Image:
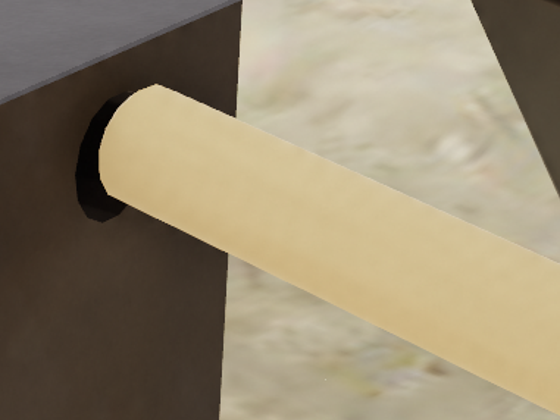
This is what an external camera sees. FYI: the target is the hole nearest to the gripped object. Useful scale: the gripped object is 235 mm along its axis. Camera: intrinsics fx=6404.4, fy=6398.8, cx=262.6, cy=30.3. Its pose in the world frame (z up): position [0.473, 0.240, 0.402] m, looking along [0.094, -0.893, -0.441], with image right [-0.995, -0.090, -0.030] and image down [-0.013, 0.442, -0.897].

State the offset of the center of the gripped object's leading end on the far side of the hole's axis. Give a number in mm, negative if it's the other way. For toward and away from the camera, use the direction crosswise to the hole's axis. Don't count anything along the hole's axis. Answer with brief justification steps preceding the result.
Leading end at (130, 137), hole at (114, 156)
Gap along the axis ≈ 2.9 mm
Pushed straight in, it lands at (108, 132)
Its miss has a component of 12.5 px to the near side
Scale that way ≈ 4.59 px/mm
Offset = 12.5 / 4.59 = 2.7 mm
Final answer: -2.7
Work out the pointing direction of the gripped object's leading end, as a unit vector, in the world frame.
[0.85, -0.52, 0.10]
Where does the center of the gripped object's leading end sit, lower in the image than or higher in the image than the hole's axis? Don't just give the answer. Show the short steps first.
Leading end at (130, 137), hole at (114, 156)
Gap along the axis ≈ 2.9 mm
Pushed straight in, it lands at (108, 132)
Its miss has a component of 21.7 px toward the top of the picture
Scale that way ≈ 8.79 px/mm
Offset = 21.7 / 8.79 = 2.5 mm
Final answer: Higher
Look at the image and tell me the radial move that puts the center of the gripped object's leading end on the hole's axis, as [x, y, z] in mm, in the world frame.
[-0.5, -0.9, -3.5]
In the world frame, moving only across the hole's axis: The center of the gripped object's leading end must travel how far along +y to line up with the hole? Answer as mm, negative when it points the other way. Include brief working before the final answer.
Move toward the bottom of the picture ≈ 2.5 mm, along [0.25, 0.47, -0.85]
Move to the far side ≈ 2.7 mm, along [-0.40, -0.74, -0.53]
y: 2.5 × 0.47 + 2.7 × -0.74 = -0.8 mm
Final answer: -0.8
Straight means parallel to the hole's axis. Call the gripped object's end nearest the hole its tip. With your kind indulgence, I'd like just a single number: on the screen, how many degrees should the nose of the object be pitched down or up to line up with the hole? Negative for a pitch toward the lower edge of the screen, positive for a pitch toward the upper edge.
-7°
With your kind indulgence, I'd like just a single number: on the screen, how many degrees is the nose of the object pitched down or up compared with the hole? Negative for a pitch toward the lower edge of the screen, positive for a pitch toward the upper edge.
+7°
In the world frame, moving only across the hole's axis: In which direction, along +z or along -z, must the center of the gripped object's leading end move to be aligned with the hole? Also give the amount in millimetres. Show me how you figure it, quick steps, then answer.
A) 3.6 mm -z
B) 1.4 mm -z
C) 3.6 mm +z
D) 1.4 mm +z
Move toward the bottom of the picture ≈ 2.5 mm, along [0.25, 0.47, -0.85]
Move to the far side ≈ 2.7 mm, along [-0.40, -0.74, -0.53]
z: 2.5 × -0.85 + 2.7 × -0.53 = -3.6 mm
Final answer: A
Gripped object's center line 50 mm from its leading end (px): (490, 294)
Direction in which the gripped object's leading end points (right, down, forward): [-0.80, -0.33, 0.50]
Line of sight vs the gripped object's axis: 59 degrees
